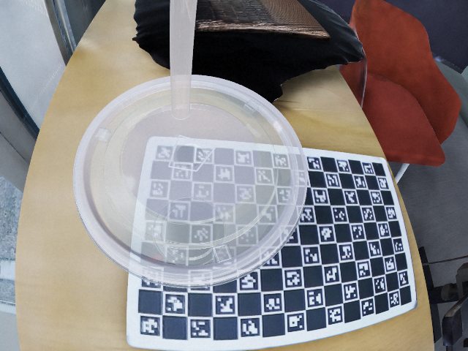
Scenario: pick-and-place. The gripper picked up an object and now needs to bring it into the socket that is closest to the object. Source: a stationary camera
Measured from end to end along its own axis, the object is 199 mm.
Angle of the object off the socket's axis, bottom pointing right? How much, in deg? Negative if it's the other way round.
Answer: -1
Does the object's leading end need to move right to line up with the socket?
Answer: yes
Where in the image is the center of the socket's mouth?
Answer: x=191, y=150
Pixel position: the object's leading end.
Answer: x=180, y=113
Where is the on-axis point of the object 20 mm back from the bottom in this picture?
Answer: x=181, y=63
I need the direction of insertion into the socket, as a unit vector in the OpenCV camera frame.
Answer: [-0.16, 0.45, 0.88]
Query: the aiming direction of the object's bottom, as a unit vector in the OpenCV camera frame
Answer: [-0.17, 0.45, 0.88]
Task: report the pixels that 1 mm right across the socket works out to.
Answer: 2.5
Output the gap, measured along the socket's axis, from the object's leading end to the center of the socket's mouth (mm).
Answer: 22.6
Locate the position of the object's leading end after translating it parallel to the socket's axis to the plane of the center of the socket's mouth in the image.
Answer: x=182, y=150
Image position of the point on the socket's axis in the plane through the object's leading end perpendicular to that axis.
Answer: x=192, y=113
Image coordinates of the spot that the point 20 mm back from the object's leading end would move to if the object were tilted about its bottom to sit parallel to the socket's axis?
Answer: x=180, y=63
